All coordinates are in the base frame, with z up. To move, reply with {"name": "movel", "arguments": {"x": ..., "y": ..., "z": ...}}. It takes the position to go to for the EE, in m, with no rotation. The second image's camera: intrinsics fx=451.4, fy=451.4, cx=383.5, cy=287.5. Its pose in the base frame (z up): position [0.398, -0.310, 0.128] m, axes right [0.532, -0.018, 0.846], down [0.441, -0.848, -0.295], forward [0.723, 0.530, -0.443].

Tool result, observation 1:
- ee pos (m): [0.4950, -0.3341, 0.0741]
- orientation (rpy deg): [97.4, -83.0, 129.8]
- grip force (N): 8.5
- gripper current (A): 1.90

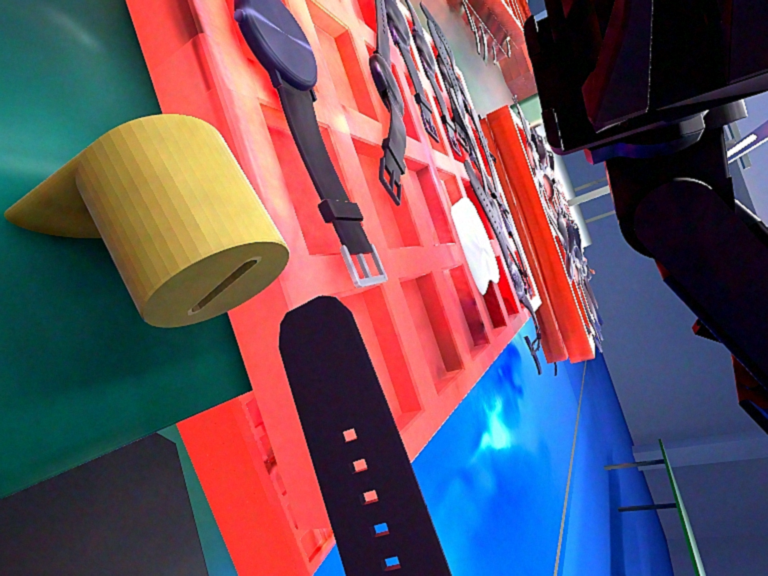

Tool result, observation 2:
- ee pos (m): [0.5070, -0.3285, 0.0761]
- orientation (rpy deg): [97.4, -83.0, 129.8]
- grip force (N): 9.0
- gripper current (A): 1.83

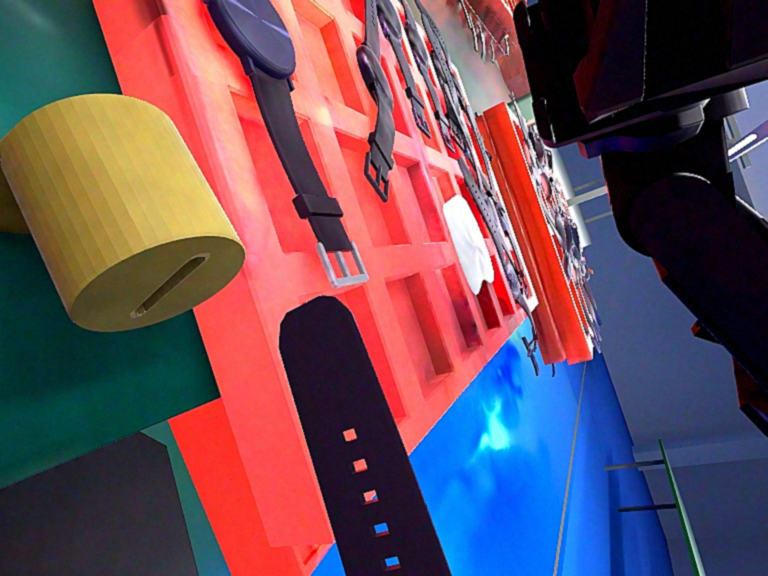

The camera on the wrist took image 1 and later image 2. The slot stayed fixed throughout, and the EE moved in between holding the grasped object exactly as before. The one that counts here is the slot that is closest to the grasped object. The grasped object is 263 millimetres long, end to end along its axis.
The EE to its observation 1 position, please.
{"name": "movel", "arguments": {"x": 0.4950, "y": -0.3341, "z": 0.0741}}
